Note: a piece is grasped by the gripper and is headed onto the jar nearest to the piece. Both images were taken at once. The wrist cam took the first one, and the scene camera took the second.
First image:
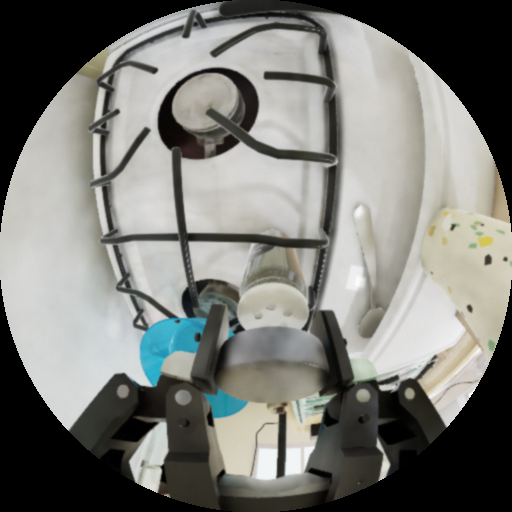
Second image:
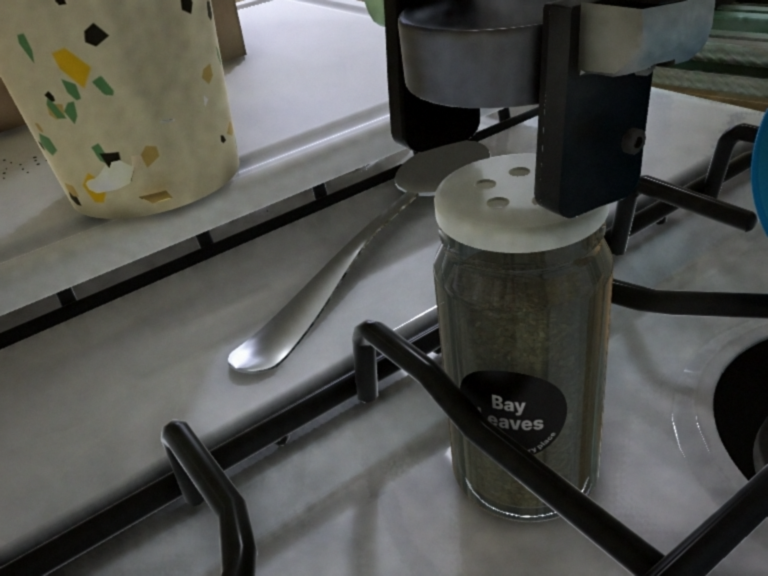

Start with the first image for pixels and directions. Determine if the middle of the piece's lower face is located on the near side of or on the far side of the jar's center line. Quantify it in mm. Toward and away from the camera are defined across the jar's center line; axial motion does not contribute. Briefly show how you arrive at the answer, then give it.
The first image: leading end at (271,358), jar at (273,318)
The second image: leading end at (511,71), jar at (519,187)
Let g be the gap along the axis, d the offset away from the first image's camera, and s the offset to the right in the first image
s ≈ -0.4 mm
In the first image it looks 17.7 mm out along the axis: 0.71 g + 0.71 d = 17.7
In the second image it looks -1.2 mm across the axis (right is positive): 0.67 d - 0.74 s = -1.2
Solving: g = 27.2 mm, d = -2.2 mm
Answer: Near side, 2.2 mm

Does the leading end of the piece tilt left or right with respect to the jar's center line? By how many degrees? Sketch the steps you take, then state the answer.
Leading end at (271,358)
10 mm back along its center line: (272,379)
If it were straight, that would be at (271,379)
The difference has a component of 0.5 px right
At about 2.62 px/mm, that's 0.5 / 2.62 = 0.2 mm
Its rear end leans asin(0.2 / 10) = 1° that way, so its leading end points left
Answer: Left, 1°
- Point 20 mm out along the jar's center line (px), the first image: (272,348)
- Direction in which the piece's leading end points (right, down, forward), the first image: [0.05, -0.42, 0.90]
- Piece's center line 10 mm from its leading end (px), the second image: (509,21)
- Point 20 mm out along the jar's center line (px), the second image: (518,102)
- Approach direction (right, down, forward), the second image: [0.12, 0.82, 0.55]
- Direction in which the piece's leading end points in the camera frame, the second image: [0.14, 0.83, 0.54]
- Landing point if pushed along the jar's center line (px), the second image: (514,191)
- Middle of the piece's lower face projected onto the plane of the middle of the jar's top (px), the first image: (272,315)
